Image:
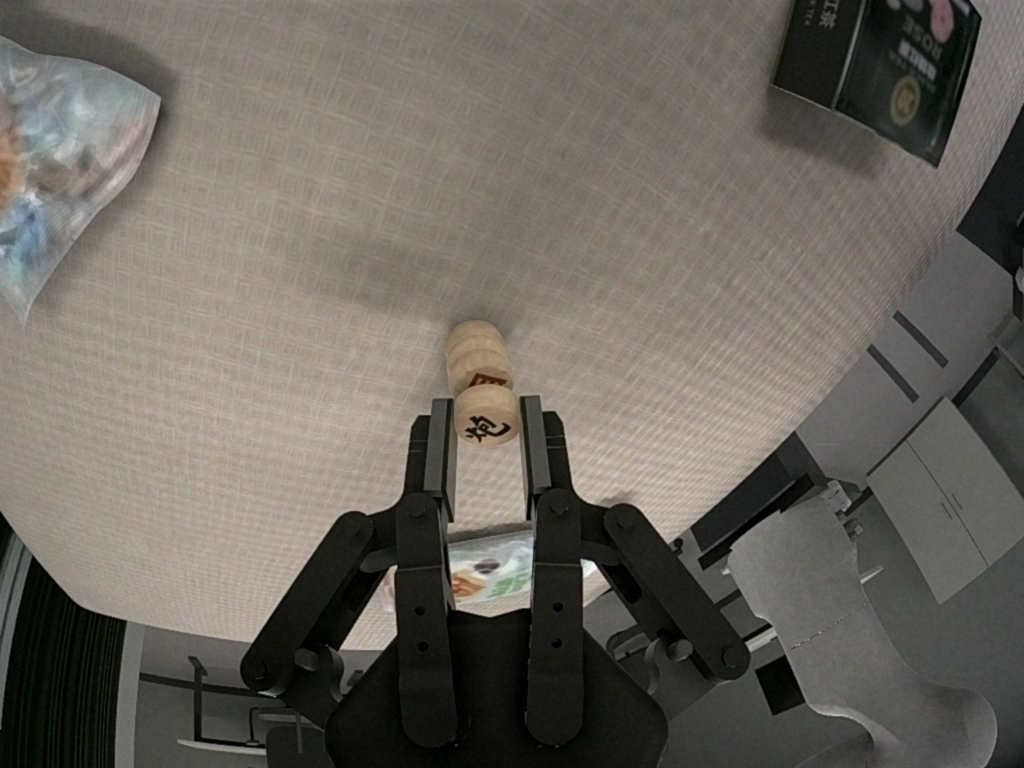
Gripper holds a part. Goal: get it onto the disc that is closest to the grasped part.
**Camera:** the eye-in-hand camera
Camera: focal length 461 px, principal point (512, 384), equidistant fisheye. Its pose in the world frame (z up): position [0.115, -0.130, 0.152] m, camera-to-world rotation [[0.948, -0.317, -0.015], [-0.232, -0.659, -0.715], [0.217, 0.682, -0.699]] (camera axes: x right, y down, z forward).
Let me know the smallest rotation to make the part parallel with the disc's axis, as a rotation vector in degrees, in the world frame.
[0, 10, 0]
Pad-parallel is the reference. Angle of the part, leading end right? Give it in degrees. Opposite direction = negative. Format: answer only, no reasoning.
0
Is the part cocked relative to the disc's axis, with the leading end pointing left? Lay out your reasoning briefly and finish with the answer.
Leading end at (487, 404)
10 mm back along its center line: (487, 426)
If it were straight, that would be at (492, 425)
The difference has a component of 5.1 px left
At about 2.91 px/mm, that's 5.1 / 2.91 = 1.8 mm
Its tail end leans asin(1.8 / 10) = 10° that way, so its leading end points right
=> No
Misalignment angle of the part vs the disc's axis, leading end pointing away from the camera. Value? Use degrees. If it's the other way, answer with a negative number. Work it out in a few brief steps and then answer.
If it were straight, the part would be seen about 47° from end-on
It's seen about 49° from end-on
Its tail end leans 49 - 47 = 2° away from the camera, so its leading end points towards the camera
=> -2
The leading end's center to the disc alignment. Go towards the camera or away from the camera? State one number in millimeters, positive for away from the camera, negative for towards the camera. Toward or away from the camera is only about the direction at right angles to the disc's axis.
-0.3
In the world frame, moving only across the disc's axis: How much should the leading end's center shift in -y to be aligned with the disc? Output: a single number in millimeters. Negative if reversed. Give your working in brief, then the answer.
Move right ≈ -0.2 mm, along [0.99, -0.11, 0.00]
Move away from the camera ≈ -0.3 mm, along [-0.11, -0.99, 0.00]
y: -0.2 × -0.11 + -0.3 × -0.99 = 0.3 mm
=> -0.3
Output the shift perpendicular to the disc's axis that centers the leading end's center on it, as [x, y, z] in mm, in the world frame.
[-0.1, 0.3, 0.0]
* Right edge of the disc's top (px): (513, 382)
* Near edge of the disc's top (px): (477, 367)
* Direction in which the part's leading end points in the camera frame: [-0.05, -0.73, 0.69]
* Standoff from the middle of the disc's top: 7.4 mm
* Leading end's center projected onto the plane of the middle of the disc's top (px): (483, 390)
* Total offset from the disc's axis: 0.3 mm
